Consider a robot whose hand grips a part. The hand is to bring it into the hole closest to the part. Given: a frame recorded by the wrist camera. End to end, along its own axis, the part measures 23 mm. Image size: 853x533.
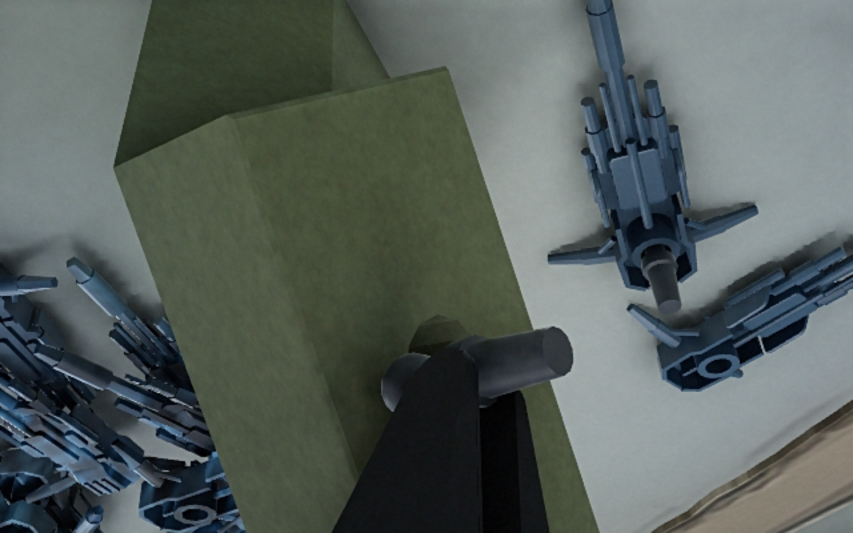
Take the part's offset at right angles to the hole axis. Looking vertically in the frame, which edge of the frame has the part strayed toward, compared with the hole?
The bottom edge

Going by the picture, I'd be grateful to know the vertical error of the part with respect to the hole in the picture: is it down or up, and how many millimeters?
Down, 1.8 mm

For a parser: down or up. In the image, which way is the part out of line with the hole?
down

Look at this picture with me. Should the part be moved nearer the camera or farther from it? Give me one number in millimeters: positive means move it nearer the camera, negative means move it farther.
-12.5 mm

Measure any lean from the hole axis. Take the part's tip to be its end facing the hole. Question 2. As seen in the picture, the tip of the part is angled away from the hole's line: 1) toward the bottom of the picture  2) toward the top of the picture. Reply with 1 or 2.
1

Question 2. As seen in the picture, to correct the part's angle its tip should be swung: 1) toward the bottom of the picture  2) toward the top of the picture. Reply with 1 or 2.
2

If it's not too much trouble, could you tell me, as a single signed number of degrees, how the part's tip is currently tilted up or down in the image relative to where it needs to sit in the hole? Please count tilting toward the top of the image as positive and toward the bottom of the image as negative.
-5°
